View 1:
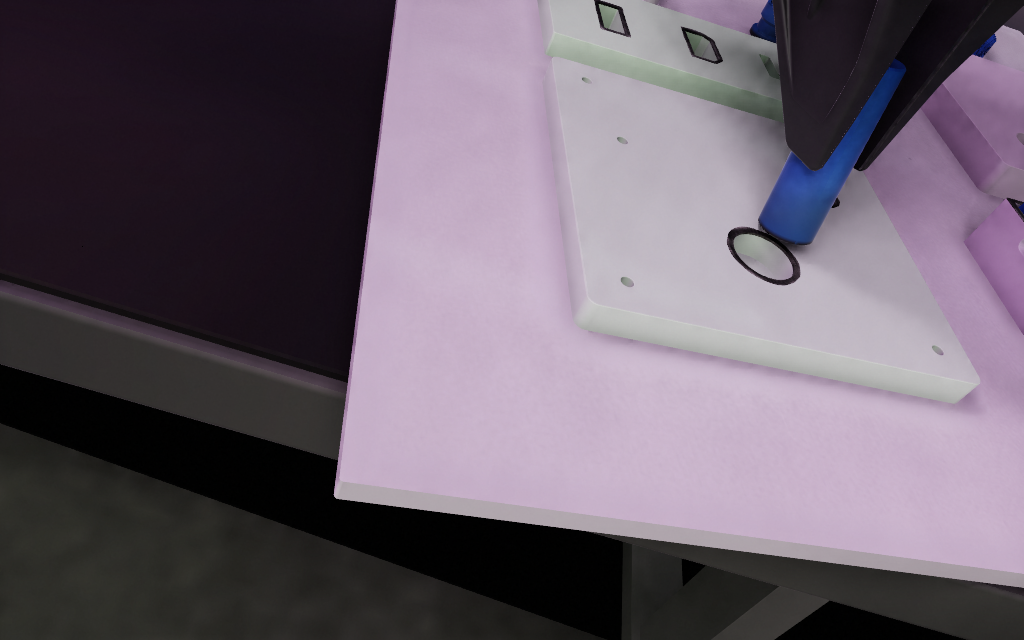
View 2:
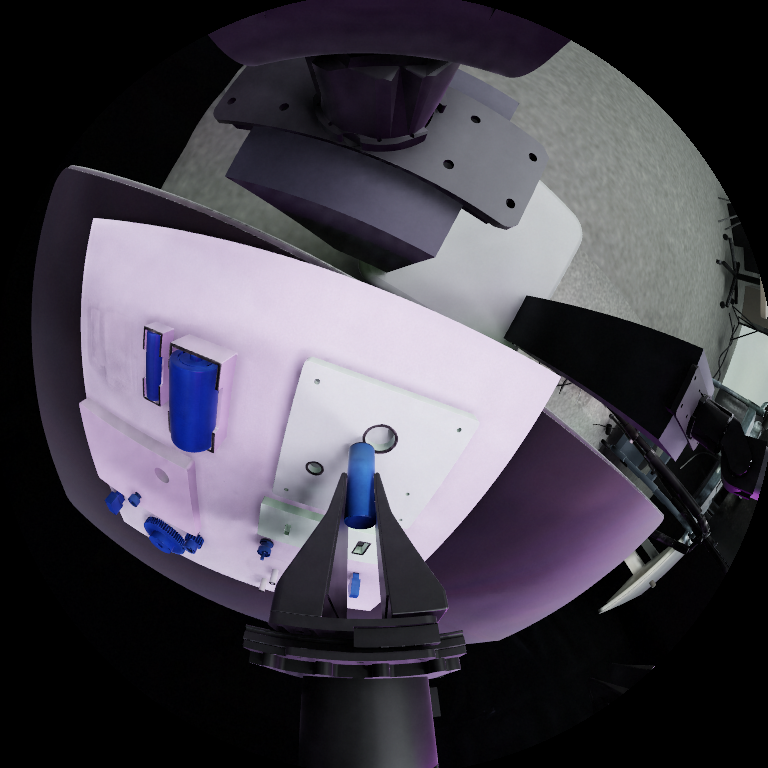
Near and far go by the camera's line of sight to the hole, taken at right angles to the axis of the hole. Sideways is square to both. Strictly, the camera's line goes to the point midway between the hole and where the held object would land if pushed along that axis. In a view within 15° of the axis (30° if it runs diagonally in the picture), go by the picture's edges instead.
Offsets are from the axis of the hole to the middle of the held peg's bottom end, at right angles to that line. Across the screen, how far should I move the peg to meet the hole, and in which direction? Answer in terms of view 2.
11.3 mm to the right
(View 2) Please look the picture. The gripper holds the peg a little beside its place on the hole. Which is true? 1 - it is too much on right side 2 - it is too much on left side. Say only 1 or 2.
2
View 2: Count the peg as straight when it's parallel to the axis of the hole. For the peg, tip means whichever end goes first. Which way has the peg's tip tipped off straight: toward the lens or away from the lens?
Toward the lens, by 10°.
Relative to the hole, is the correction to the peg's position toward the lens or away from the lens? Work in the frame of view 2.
Toward the lens
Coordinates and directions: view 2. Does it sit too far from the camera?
Yes.
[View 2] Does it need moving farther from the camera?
No.
